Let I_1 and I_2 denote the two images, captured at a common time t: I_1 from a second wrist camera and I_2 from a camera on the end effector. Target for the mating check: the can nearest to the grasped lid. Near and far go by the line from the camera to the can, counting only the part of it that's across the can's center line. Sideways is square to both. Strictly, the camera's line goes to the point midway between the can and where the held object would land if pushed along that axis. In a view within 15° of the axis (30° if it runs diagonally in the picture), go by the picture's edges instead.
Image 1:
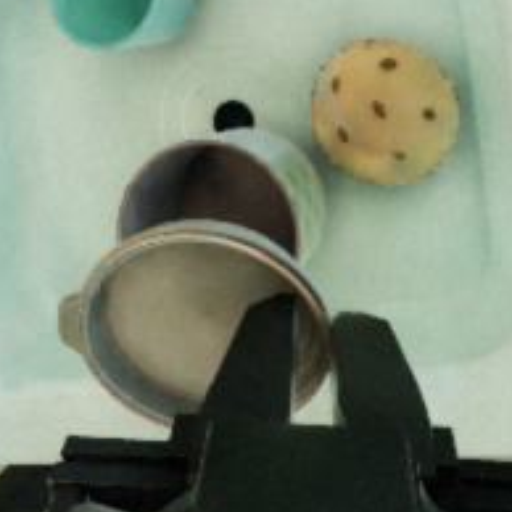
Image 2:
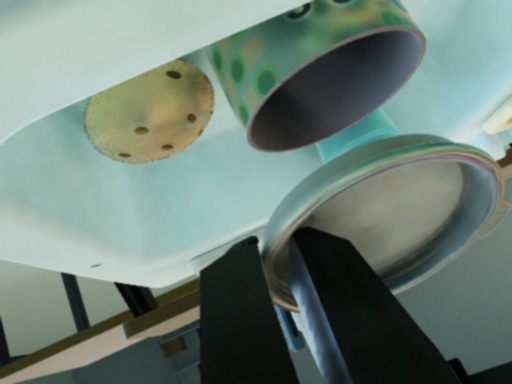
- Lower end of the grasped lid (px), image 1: [208, 313]
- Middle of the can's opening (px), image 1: [205, 236]
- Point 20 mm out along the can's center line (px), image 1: [184, 251]
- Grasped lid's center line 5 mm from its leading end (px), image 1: [205, 327]
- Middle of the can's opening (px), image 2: [334, 100]
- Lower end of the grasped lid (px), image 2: [366, 220]
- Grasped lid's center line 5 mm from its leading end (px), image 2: [374, 234]
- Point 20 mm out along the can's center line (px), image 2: [364, 152]
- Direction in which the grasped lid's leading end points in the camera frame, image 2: [-0.27, -0.71, 0.65]
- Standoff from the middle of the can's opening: 40.9 mm
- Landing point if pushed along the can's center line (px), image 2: [300, 97]
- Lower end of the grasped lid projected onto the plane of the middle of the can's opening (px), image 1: [247, 270]
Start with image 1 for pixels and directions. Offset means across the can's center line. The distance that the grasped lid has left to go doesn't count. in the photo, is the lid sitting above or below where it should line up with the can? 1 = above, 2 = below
2
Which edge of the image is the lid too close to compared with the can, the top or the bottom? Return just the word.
bottom
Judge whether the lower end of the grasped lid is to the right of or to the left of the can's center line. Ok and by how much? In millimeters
Right, 14.2 mm
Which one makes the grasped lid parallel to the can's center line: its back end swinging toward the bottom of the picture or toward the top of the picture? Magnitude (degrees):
Up, 23 degrees
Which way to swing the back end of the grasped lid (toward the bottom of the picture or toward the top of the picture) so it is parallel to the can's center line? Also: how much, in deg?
Up, 23 degrees
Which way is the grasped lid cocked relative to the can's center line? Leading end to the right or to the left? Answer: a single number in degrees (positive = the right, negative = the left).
-7
